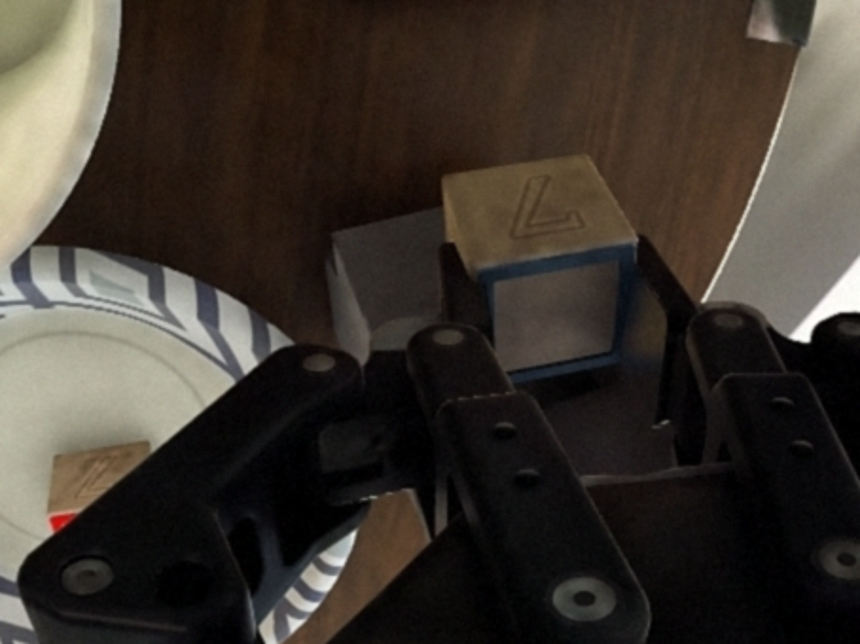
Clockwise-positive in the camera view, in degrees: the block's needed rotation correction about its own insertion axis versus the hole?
-8°

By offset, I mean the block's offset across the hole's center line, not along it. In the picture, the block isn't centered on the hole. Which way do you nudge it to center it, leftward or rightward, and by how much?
Leftward, 3.2 mm

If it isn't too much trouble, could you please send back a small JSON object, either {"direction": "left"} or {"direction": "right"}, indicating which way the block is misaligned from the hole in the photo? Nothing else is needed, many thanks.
{"direction": "right"}

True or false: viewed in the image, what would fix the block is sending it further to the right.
False

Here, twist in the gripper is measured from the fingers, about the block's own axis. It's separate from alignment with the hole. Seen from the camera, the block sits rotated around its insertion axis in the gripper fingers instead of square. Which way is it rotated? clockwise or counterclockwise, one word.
counterclockwise
